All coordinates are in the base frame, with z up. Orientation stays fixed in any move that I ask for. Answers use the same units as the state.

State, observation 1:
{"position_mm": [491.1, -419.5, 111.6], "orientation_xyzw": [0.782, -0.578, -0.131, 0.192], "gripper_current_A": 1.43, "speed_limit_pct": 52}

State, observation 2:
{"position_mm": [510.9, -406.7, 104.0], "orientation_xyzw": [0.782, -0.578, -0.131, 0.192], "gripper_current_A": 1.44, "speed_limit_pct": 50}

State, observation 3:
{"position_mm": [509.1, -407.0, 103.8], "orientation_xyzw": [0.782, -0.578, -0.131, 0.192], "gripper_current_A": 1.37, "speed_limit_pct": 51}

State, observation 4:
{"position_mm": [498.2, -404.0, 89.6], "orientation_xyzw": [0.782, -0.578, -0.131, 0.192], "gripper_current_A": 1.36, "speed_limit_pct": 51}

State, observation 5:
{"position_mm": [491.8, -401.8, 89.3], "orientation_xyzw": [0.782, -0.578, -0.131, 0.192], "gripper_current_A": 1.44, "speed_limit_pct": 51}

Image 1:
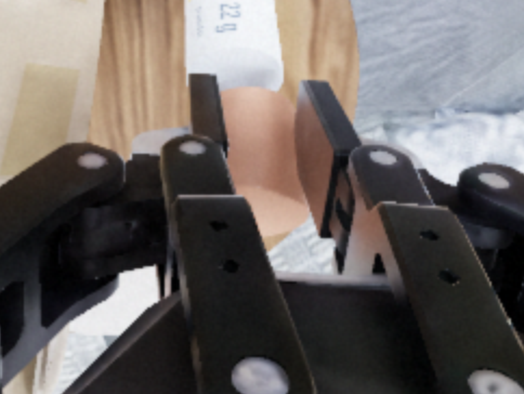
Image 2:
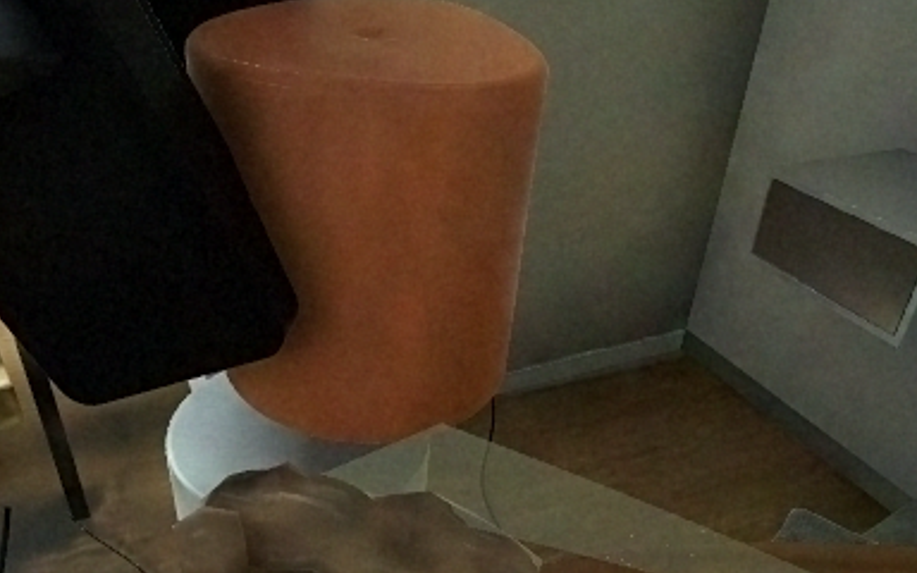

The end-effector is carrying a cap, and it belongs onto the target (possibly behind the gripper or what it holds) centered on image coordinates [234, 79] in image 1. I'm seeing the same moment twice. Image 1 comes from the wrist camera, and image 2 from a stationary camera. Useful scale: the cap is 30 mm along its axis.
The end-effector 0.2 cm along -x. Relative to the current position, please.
[-2.0, 0.0, 0.0]
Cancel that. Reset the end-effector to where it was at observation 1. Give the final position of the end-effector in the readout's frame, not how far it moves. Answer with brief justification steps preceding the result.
Now at [491.8, -401.8, 89.3]
Move by [-0.7, -17.7, 22.3]
x: 491.8 - 0.7 = 491.1
y: -401.8 - 17.7 = -419.5
z: 89.3 + 22.3 = 111.6
Answer: [491.1, -419.5, 111.6]
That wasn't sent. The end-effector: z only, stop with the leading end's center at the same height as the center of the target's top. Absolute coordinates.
[491.8, -401.8, 80.9]
